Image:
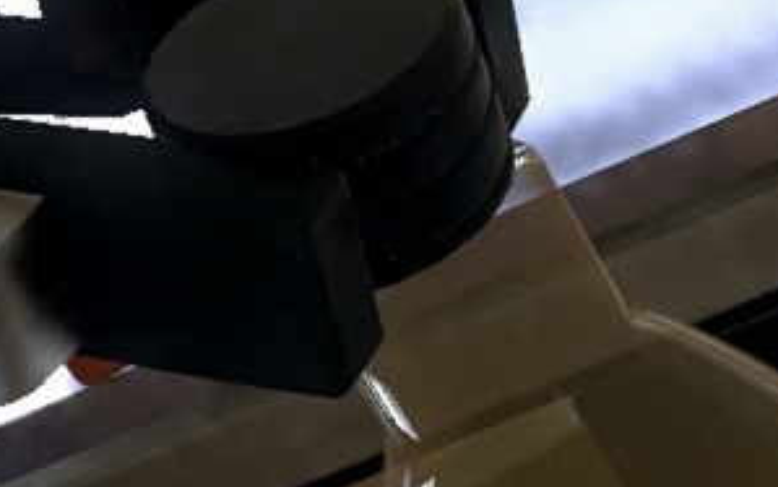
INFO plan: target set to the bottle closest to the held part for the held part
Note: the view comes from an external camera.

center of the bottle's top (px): (420, 224)
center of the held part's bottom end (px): (359, 200)
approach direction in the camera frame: [0.44, 0.79, 0.43]
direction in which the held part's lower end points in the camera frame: [0.27, 0.80, 0.54]
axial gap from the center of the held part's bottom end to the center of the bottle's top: 5 mm
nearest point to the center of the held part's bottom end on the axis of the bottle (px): (397, 185)
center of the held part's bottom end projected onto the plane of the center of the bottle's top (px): (383, 239)
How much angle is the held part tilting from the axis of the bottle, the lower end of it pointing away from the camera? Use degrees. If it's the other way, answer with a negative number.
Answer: 8
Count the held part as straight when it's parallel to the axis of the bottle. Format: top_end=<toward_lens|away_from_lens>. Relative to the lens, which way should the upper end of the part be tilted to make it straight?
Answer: top_end=away_from_lens
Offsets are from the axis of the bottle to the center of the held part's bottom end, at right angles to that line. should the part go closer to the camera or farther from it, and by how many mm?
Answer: closer to the camera, 1 mm
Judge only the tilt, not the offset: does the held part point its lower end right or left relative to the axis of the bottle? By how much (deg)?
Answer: 8° left
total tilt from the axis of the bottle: 12°
